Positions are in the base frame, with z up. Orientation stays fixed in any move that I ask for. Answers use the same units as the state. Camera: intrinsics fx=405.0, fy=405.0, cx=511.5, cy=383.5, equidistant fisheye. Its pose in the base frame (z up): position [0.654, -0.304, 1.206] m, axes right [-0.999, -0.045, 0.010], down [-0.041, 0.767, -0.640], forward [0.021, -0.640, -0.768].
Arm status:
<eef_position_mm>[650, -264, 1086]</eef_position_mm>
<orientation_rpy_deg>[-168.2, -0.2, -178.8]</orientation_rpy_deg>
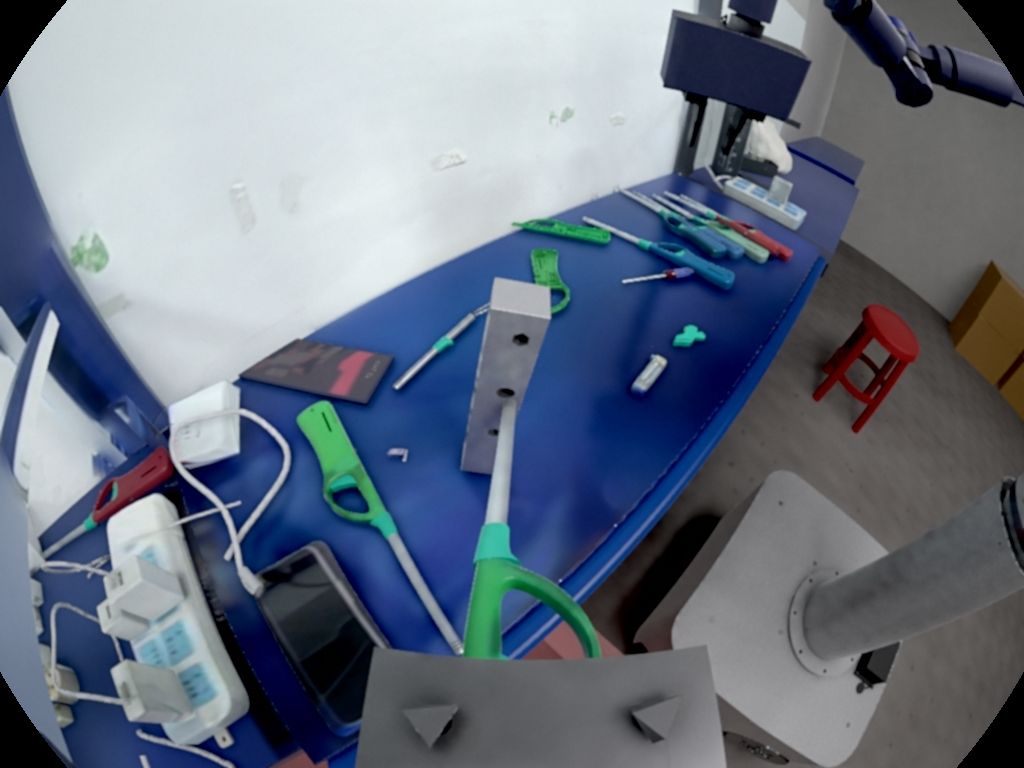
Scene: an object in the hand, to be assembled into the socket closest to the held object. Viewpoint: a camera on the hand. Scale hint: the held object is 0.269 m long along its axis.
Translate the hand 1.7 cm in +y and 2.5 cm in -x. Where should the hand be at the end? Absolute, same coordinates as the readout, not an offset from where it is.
[625, -247, 1086]

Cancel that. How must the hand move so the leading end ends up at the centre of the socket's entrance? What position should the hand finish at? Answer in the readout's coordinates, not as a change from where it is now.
[653, -270, 1088]
